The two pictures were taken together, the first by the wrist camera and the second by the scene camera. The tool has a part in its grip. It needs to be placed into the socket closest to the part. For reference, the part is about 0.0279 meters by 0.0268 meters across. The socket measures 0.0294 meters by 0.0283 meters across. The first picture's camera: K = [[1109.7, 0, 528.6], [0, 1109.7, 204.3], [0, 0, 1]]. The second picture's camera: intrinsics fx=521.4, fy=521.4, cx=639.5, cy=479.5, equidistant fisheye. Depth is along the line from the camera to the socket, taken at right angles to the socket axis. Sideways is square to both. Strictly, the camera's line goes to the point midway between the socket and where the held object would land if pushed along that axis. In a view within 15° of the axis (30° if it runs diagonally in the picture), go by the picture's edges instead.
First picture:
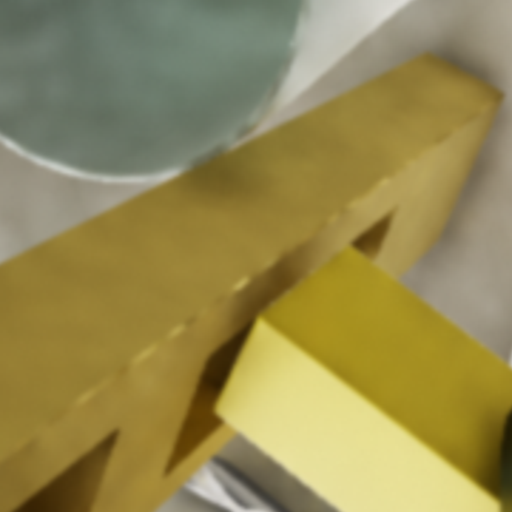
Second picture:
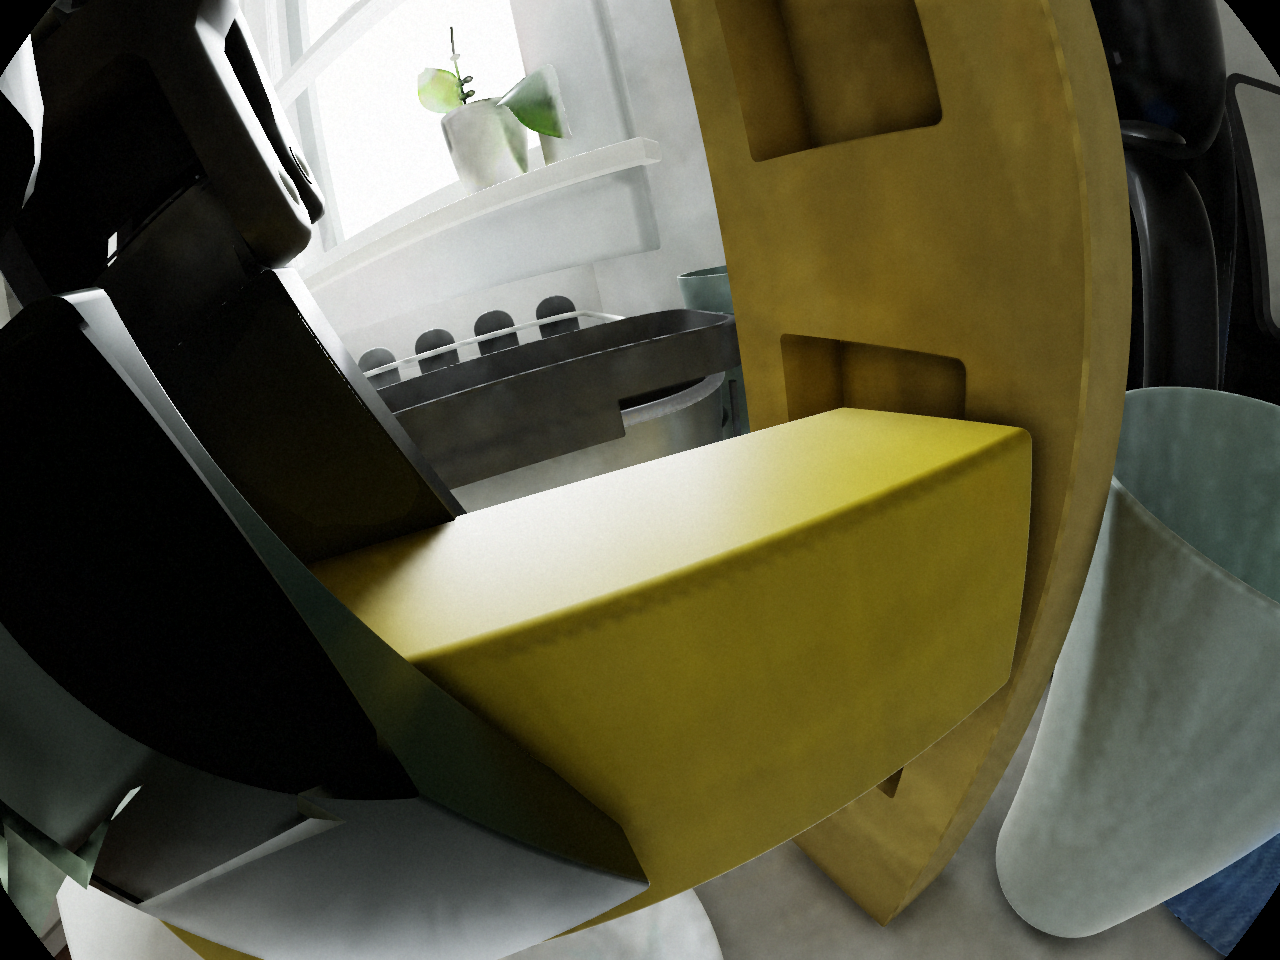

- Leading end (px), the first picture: (281, 324)
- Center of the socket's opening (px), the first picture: (229, 381)
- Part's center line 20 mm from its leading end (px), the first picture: (368, 392)
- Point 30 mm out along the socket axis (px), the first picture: (372, 465)
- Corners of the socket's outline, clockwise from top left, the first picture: (208, 355), (292, 288), (246, 402), (160, 481)
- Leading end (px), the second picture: (930, 535)
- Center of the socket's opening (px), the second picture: (865, 456)
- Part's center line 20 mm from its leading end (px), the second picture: (793, 605)
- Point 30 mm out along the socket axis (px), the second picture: (668, 558)
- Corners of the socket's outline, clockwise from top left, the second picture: (779, 332), (966, 359), (945, 593), (795, 518)
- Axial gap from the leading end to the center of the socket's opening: 3.5 mm
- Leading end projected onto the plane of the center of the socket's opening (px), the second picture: (946, 523)
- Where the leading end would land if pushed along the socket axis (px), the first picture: (264, 315)
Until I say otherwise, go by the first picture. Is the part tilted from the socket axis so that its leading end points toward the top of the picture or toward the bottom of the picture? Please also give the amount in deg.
7.3° up
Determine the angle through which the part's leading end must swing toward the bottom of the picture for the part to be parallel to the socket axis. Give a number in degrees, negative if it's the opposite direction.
7.3
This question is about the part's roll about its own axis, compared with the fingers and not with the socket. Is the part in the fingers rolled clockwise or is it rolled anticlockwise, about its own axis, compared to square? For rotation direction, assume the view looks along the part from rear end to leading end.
Anticlockwise
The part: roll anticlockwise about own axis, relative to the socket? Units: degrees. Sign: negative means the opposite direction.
9.3
